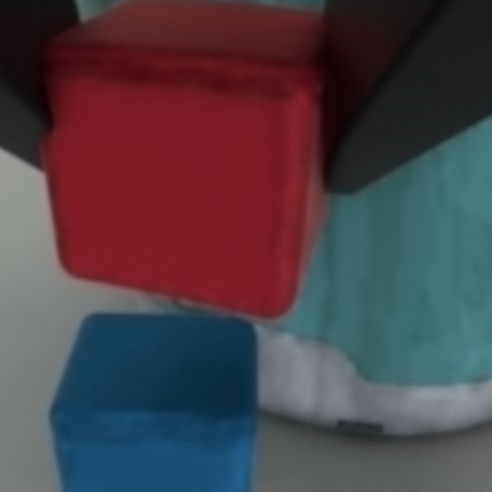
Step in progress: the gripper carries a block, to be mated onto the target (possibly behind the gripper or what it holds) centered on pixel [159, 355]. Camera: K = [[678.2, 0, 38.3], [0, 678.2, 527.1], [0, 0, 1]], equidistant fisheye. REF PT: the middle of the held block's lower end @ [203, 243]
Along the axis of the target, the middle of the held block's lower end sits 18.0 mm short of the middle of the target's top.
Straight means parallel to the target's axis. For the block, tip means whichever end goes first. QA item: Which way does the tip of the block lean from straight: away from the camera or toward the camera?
The tip leans 7° away from the camera.
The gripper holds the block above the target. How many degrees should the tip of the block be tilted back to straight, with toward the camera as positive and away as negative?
+7°
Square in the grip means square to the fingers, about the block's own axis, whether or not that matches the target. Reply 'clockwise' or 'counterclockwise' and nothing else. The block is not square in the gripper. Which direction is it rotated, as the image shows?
clockwise
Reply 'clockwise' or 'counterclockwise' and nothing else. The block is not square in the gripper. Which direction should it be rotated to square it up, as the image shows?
counterclockwise
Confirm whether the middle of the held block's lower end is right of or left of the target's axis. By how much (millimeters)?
Right, 6 mm
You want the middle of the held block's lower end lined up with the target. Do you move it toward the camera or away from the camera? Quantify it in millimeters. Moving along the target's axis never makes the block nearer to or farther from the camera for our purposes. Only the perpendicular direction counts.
Away, 4 mm
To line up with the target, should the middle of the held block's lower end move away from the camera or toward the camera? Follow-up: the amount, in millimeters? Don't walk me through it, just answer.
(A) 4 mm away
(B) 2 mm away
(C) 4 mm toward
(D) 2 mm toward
A
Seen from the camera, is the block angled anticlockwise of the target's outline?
No
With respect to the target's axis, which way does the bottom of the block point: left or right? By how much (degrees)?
Left, 1°
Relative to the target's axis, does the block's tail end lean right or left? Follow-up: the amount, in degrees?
Right, 1°
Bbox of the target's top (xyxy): [45, 306, 254, 420]
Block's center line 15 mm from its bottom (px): [202, 122]
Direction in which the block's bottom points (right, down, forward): [0.14, 0.56, 0.81]
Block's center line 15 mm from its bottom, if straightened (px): [198, 117]
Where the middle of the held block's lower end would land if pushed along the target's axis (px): [203, 371]
